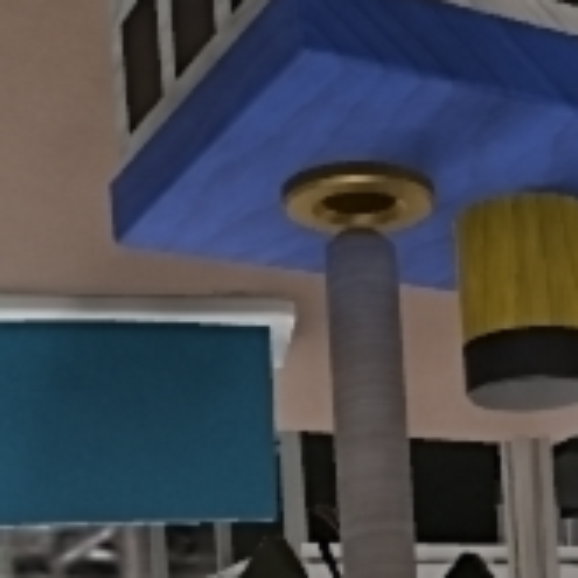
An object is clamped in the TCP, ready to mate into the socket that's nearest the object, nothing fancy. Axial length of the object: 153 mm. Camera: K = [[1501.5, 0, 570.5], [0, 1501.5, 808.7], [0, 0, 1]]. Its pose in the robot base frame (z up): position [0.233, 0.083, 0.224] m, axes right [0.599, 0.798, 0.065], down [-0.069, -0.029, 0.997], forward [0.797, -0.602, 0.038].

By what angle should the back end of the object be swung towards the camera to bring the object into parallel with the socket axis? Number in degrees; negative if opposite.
-7
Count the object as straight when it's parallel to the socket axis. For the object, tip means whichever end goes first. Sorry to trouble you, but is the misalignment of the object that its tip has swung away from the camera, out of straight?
Yes
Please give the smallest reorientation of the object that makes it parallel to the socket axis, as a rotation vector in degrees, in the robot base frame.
[4, 5, 0]
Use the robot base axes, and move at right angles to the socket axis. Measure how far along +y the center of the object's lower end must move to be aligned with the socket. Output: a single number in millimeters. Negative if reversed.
-1.5
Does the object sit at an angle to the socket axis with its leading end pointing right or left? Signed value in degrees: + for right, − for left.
1
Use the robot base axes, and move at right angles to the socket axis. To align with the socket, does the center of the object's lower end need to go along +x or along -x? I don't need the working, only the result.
+x
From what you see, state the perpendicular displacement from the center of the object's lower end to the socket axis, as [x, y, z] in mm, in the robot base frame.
[1.9, -1.5, 0.0]
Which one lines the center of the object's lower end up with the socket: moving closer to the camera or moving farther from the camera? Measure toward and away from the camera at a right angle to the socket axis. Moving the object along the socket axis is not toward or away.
farther
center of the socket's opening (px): (359, 209)
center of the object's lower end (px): (359, 234)
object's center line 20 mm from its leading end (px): (370, 411)
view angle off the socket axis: 70°
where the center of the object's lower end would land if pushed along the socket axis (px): (357, 201)
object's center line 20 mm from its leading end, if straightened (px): (372, 417)
